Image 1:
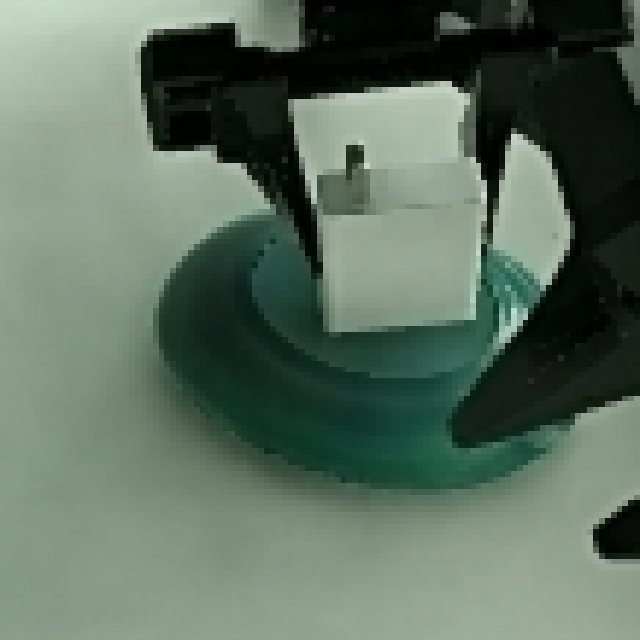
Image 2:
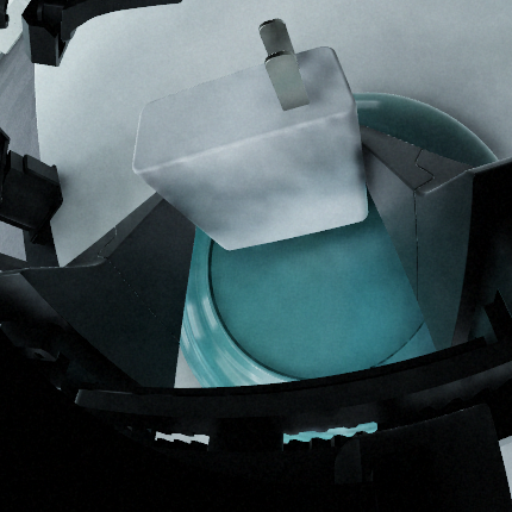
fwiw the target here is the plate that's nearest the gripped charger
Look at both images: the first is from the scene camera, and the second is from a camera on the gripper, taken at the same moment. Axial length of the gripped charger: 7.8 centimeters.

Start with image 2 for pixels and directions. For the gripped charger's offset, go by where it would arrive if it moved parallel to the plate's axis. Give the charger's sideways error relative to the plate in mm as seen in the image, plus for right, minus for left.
-7 mm
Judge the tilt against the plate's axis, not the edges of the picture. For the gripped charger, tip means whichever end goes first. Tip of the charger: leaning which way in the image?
Left
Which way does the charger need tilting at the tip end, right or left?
Right
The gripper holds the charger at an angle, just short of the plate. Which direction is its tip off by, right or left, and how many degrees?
Left, 10 degrees
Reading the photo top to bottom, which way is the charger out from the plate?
Toward the top
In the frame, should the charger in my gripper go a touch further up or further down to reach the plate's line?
down
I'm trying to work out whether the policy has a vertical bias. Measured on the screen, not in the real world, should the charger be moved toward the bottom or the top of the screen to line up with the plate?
Bottom
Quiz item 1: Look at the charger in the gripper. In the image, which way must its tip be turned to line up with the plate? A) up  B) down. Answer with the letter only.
A
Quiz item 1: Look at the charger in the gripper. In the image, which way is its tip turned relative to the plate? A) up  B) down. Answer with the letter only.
B
